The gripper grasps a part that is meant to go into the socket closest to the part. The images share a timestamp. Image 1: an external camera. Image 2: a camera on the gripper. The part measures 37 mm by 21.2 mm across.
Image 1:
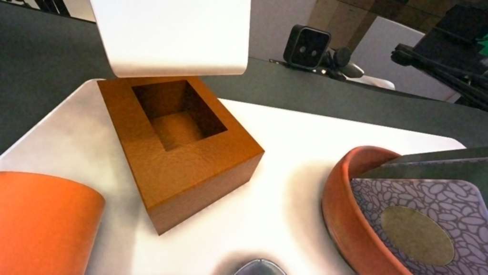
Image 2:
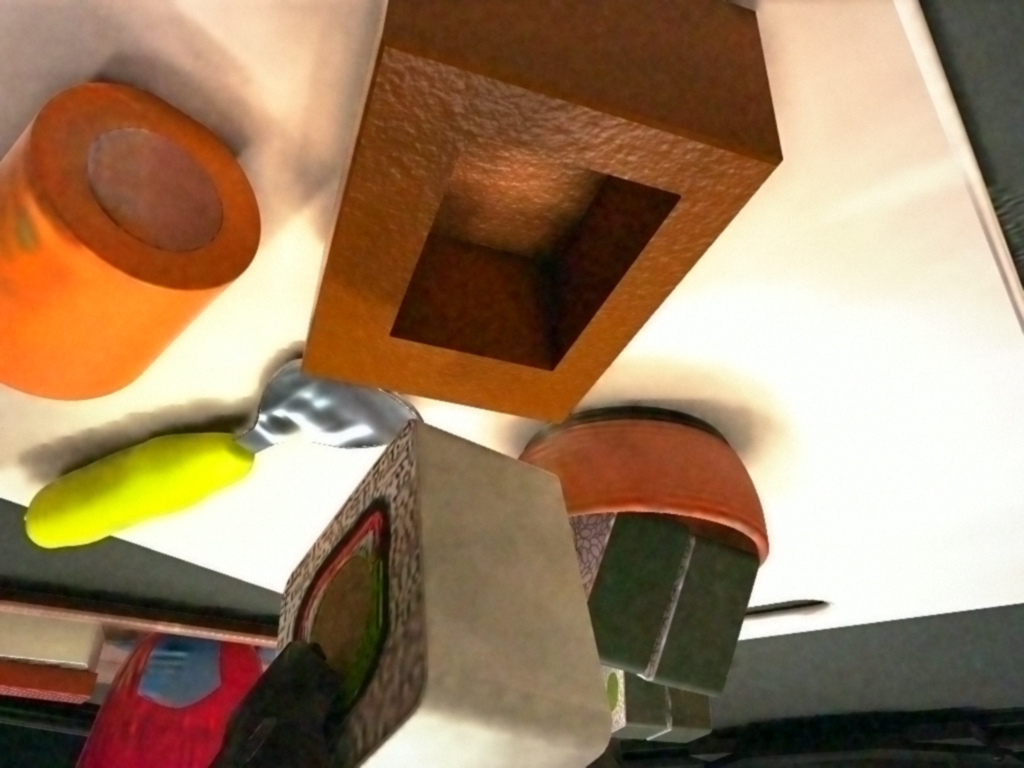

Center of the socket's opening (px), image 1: (178, 107)
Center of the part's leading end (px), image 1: (178, 65)
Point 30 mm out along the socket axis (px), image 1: (174, 35)
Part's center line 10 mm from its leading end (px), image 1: (172, 16)
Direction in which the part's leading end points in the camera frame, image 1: [-0.04, 0.87, 0.49]
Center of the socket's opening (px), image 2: (518, 274)
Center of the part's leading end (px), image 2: (414, 526)
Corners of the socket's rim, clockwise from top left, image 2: (467, 134), (683, 195), (552, 371), (388, 336)
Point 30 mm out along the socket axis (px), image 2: (510, 474)
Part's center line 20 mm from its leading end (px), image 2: (420, 658)
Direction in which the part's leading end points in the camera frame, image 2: [-0.12, -0.64, 0.76]
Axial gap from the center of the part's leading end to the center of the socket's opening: 30.4 mm
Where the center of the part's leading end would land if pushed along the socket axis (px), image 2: (433, 339)
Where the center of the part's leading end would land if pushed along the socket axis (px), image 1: (182, 142)
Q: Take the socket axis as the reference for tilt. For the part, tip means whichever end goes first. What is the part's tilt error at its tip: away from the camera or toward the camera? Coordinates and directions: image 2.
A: The tip is off by 19° away from the camera.
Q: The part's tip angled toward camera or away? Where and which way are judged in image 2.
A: away
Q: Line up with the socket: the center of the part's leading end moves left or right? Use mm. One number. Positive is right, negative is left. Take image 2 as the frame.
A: 11.5
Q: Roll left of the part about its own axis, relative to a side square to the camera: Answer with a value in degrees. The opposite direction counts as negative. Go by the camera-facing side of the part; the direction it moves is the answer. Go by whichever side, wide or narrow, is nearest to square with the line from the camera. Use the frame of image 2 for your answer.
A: -31
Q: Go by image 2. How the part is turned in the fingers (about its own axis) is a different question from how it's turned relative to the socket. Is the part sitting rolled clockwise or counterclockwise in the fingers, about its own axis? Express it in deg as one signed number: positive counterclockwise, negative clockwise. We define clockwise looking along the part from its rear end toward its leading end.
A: -1
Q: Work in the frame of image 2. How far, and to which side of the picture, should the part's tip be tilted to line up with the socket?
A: 7° to the right
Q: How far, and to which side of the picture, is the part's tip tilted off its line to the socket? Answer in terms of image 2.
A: 7° to the left
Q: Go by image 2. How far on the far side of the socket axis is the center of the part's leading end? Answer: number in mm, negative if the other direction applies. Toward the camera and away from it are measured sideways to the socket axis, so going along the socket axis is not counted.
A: 17.3
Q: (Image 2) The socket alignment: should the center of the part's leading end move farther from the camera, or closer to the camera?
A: Closer
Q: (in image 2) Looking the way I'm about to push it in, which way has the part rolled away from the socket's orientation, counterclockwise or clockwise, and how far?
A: Clockwise, 16°.
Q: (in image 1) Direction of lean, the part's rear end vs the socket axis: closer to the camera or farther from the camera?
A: Farther
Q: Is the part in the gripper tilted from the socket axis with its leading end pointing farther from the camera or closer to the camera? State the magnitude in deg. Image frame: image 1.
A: 20° closer
